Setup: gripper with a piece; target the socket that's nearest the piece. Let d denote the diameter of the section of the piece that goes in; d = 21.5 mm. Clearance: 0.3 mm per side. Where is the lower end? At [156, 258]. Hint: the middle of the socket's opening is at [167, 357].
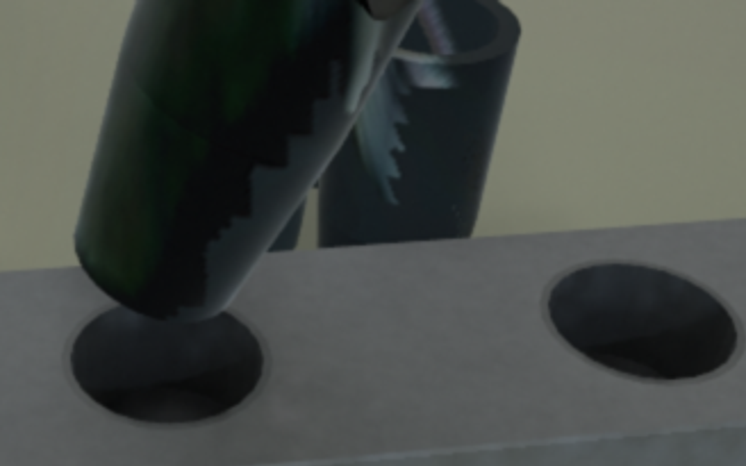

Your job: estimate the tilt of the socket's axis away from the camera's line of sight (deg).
50
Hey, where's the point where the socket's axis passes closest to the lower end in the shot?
[169, 266]
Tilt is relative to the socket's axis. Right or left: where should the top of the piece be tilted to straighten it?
left
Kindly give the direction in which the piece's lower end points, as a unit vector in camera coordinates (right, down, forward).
[-0.34, 0.60, 0.73]
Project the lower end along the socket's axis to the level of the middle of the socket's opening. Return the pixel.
[155, 349]
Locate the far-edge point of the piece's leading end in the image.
[160, 202]
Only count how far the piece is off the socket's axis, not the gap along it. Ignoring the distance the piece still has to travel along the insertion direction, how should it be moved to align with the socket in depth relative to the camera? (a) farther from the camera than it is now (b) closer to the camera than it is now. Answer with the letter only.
b
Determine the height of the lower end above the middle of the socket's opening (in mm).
13.0
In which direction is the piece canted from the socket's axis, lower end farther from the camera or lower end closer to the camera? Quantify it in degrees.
6 deg farther
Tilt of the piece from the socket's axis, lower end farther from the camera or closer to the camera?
Farther
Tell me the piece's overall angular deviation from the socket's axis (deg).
19
